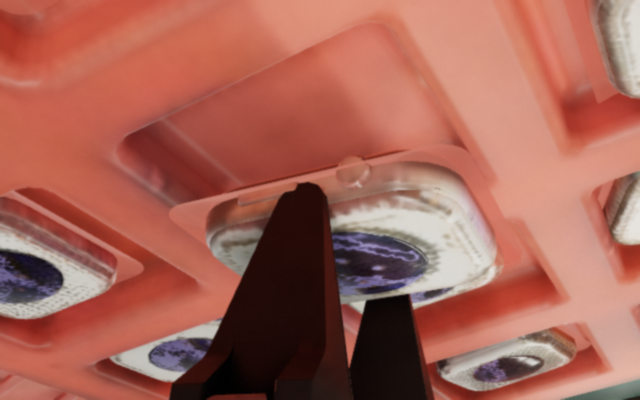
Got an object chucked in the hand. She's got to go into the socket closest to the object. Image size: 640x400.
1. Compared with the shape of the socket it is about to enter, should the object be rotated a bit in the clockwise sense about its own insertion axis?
No
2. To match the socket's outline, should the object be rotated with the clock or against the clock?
against
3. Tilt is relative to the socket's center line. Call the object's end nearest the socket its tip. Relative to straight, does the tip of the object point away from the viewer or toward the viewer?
toward
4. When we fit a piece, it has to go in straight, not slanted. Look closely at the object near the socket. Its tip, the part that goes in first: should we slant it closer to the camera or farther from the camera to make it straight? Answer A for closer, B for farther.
B
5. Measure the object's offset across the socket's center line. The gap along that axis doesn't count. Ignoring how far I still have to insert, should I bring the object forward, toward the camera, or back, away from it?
I should bring it back.
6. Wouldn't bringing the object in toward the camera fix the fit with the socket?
No
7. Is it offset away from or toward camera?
Toward
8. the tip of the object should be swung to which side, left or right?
left
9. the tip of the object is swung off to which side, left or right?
right
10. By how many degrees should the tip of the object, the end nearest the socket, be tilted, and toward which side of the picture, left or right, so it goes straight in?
7° to the left
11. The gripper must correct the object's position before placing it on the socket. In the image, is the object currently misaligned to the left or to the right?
To the right
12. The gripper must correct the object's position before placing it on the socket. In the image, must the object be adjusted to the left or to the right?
To the left
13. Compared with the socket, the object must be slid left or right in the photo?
Left
